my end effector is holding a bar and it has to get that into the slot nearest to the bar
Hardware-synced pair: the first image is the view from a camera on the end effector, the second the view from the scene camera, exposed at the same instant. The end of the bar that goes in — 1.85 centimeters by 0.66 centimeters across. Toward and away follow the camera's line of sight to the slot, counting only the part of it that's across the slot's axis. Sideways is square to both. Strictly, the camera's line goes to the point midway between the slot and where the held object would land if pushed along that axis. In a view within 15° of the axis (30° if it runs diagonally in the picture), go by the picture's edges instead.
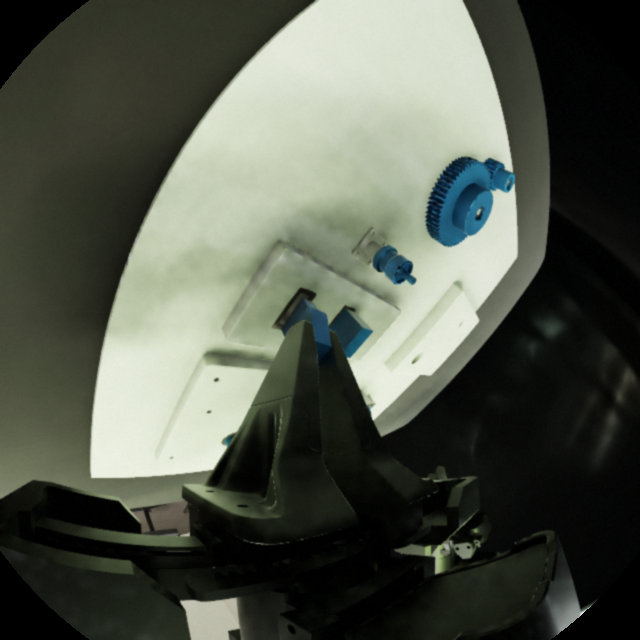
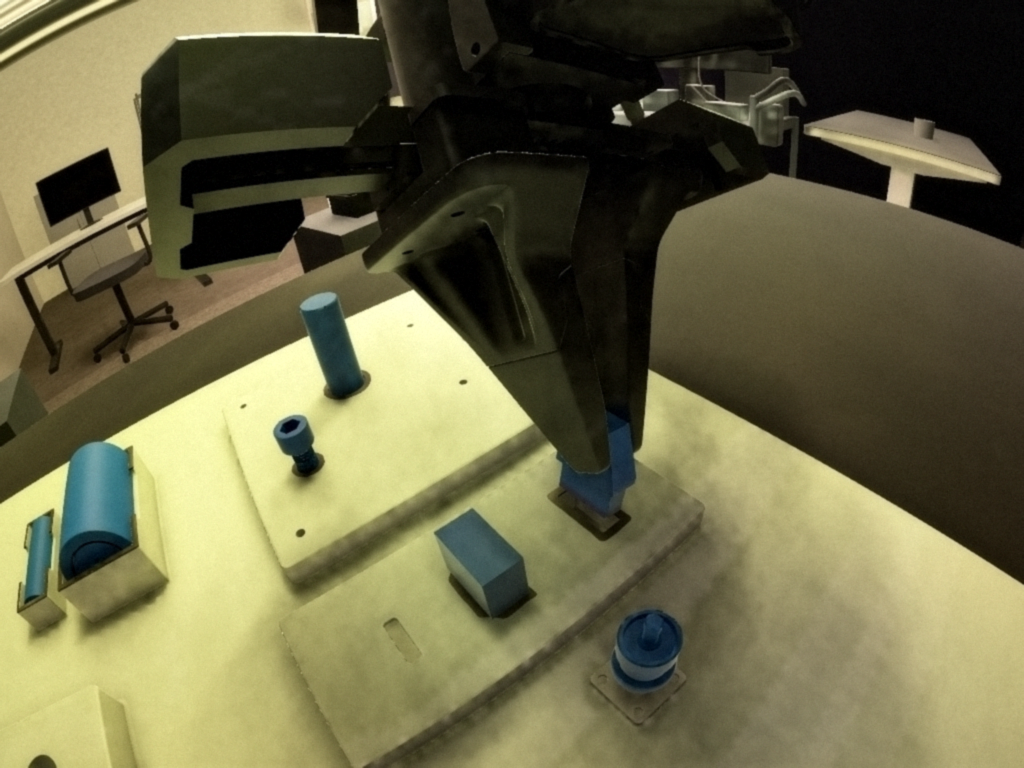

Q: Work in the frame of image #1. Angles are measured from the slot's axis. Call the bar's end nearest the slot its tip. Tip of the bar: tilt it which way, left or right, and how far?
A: 5.8° to the left
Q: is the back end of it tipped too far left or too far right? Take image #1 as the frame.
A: left
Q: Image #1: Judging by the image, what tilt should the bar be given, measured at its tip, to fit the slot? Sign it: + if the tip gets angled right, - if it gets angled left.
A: -5.8°
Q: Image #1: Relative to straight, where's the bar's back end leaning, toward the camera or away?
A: It's leaning toward the camera.
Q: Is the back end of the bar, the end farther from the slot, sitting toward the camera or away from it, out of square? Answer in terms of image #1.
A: Toward the camera
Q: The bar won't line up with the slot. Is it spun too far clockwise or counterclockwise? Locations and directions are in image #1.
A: It's spun 2.1° too far counterclockwise.
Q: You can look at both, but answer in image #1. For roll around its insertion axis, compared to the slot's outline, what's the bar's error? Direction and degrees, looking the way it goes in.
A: Counterclockwise 2.1°
